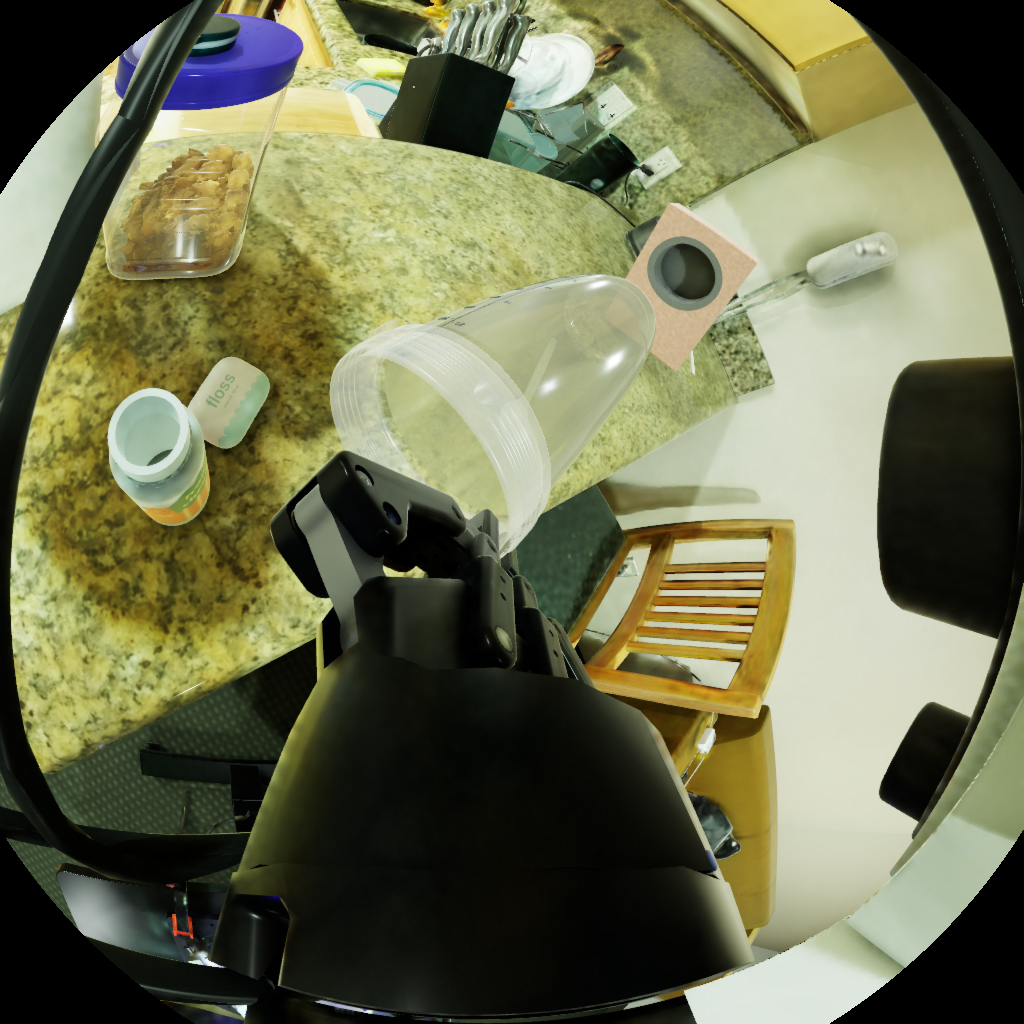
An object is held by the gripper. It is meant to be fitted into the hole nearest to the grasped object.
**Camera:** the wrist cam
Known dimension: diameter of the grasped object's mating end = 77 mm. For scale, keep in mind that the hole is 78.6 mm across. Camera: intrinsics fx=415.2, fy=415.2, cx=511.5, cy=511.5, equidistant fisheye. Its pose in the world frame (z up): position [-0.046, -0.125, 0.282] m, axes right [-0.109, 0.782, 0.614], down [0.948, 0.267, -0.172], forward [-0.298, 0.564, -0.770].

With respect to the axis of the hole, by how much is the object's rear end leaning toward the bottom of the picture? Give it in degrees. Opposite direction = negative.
2
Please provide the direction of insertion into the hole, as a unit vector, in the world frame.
[-0.80, 0.60, 0.00]
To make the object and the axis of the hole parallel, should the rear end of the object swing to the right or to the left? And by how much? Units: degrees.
1° right
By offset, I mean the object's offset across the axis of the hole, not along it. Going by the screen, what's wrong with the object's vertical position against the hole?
It's high
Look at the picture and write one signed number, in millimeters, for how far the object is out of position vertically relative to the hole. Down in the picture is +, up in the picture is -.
-5.7 mm
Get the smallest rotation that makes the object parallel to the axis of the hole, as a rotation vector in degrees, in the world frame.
[-2, -2, -1]
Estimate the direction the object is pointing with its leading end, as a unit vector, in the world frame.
[-0.80, 0.59, 0.04]
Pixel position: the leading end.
(612, 319)
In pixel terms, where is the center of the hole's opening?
(684, 274)
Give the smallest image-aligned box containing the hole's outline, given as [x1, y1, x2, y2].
[654, 243, 714, 303]
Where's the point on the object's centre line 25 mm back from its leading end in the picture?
(597, 329)
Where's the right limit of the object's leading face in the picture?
(656, 331)
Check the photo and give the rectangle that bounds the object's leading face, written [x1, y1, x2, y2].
[572, 275, 656, 361]
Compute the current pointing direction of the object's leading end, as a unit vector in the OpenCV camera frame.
[0.58, -0.61, 0.54]
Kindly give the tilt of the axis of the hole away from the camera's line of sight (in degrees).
15
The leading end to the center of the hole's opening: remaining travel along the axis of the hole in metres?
Can't tell exactly at this size: roughly 0.2400 to 0.2970 m. A closer look would help.
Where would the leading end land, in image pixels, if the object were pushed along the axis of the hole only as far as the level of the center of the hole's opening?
(691, 271)
